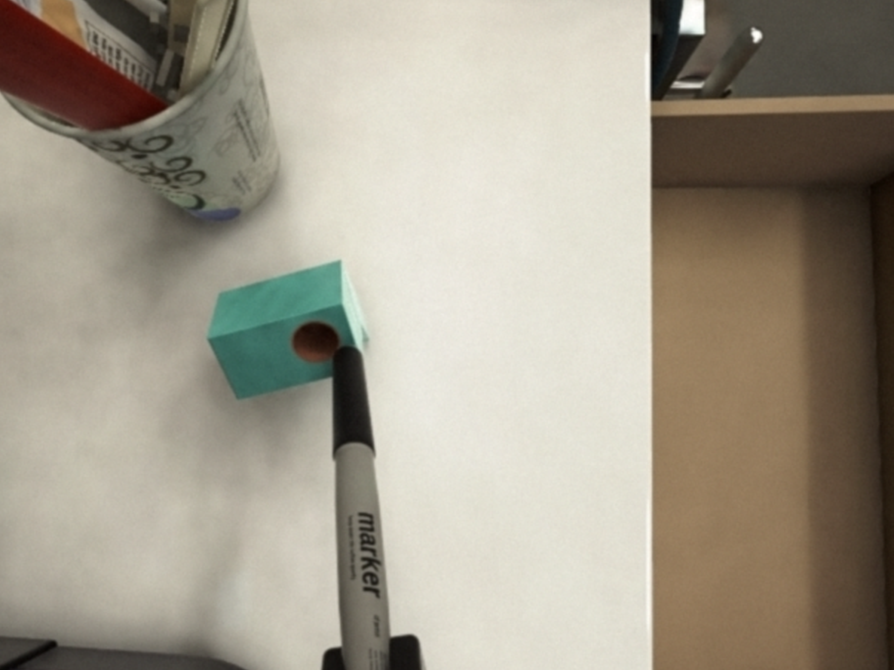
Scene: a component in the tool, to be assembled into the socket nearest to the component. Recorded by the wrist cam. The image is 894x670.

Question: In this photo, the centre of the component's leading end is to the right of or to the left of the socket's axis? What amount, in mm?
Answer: 11 mm right
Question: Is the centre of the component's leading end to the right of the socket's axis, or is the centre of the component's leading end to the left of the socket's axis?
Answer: right
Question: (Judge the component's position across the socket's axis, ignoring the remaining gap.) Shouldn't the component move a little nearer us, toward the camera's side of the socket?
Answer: Yes
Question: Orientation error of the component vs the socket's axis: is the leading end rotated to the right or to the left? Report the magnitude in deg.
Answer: 1 deg left
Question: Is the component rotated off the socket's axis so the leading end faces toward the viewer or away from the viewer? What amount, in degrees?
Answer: 1 deg toward
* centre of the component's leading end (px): [347, 354]
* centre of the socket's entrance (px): [315, 342]
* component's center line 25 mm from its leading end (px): [350, 398]
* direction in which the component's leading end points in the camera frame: [-0.04, -0.62, 0.79]
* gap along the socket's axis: 1 mm
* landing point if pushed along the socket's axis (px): [347, 352]
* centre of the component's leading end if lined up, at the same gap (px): [315, 344]
